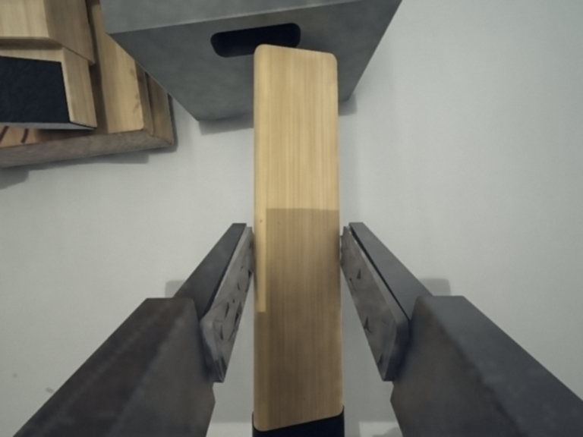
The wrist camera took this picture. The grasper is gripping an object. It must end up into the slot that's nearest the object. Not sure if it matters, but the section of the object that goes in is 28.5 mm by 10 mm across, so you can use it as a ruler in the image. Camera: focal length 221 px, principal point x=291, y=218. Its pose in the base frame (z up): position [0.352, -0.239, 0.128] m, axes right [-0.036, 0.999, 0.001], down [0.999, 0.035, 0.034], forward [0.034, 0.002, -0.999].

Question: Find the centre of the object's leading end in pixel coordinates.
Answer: x=295, y=57
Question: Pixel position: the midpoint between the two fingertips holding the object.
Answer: x=297, y=245
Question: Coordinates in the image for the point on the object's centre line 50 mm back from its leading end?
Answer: x=296, y=201
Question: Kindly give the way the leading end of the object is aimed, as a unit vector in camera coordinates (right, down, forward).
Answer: [-0.01, -1.00, 0.05]
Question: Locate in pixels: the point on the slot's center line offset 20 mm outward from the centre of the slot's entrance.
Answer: x=265, y=101
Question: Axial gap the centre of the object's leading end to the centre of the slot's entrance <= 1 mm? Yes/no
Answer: No
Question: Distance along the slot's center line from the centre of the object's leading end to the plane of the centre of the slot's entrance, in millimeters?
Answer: 5.4 mm
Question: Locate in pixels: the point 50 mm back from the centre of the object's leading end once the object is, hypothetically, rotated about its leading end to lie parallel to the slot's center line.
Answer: x=314, y=201
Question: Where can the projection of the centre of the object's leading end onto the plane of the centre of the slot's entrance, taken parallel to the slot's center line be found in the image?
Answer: x=293, y=42
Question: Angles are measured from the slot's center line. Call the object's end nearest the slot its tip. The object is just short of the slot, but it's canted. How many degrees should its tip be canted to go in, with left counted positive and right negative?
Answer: +7°
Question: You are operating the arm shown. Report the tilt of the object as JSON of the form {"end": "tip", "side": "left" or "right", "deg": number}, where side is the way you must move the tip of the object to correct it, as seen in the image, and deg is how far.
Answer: {"end": "tip", "side": "left", "deg": 7}
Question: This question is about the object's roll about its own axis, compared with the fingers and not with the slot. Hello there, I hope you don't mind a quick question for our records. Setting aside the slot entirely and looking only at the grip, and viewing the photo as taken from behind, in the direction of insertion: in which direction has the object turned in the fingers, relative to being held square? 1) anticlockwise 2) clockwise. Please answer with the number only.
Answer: 2
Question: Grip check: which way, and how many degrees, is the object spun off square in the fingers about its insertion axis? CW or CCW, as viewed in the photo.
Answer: CW 10°
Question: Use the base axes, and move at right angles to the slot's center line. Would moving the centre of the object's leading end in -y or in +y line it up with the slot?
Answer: -y
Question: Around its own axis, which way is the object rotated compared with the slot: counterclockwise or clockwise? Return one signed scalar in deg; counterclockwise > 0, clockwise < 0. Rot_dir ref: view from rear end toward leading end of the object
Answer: -10
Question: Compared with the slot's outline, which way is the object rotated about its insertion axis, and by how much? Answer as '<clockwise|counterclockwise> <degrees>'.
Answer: clockwise 10
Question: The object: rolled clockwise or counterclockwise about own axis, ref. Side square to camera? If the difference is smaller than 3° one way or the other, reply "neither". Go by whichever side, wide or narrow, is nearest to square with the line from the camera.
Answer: Clockwise
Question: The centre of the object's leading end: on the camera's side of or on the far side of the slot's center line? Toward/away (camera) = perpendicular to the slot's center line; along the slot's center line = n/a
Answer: Far side
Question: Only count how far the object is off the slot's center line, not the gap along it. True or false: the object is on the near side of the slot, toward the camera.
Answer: False
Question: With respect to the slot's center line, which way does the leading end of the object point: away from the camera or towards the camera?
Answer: Away
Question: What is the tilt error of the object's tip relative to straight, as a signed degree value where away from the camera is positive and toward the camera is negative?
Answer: +5°
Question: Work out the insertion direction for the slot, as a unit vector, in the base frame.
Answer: [-0.99, -0.17, 0.00]
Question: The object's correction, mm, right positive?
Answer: -12.4 mm
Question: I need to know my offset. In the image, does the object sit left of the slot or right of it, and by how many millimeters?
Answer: Right of it, 12.4 mm
